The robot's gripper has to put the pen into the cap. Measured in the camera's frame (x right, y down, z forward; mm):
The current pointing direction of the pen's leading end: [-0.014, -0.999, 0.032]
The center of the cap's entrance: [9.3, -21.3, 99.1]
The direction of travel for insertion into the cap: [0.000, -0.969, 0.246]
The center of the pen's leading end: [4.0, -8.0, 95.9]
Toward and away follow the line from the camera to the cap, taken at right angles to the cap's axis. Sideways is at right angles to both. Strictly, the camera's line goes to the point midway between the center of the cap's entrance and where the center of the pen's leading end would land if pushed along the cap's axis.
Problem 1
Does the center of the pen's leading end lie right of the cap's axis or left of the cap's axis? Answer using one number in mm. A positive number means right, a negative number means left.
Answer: -5.2
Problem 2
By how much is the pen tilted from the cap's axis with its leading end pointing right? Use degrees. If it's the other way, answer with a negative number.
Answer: 0
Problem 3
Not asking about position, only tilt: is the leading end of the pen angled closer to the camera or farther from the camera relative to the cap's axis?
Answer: Closer
